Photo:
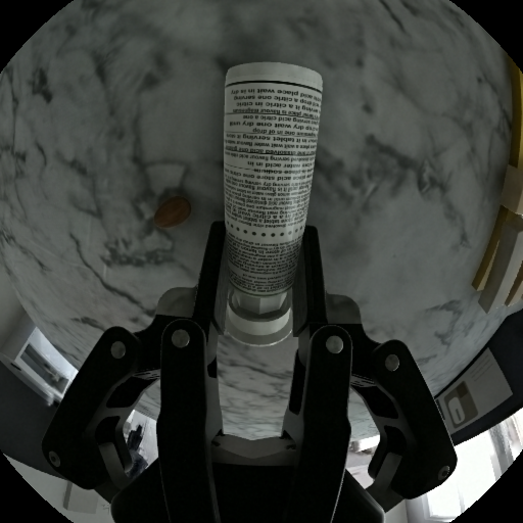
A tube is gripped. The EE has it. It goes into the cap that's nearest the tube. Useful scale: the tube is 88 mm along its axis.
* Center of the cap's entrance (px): x=259, y=299
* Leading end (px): x=260, y=294
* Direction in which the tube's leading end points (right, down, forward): [-0.05, 0.81, 0.59]
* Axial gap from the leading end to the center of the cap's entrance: 1 mm
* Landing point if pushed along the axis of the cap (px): x=260, y=296
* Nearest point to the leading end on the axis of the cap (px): x=259, y=296
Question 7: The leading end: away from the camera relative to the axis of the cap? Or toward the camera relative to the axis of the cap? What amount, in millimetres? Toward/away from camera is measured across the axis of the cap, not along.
Away, 2 mm
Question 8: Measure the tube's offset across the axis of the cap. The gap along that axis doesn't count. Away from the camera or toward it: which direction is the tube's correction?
Toward the camera.
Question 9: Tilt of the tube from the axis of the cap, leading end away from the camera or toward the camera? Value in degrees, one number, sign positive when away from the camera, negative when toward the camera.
4
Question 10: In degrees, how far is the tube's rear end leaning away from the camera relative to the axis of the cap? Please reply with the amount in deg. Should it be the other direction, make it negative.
-4
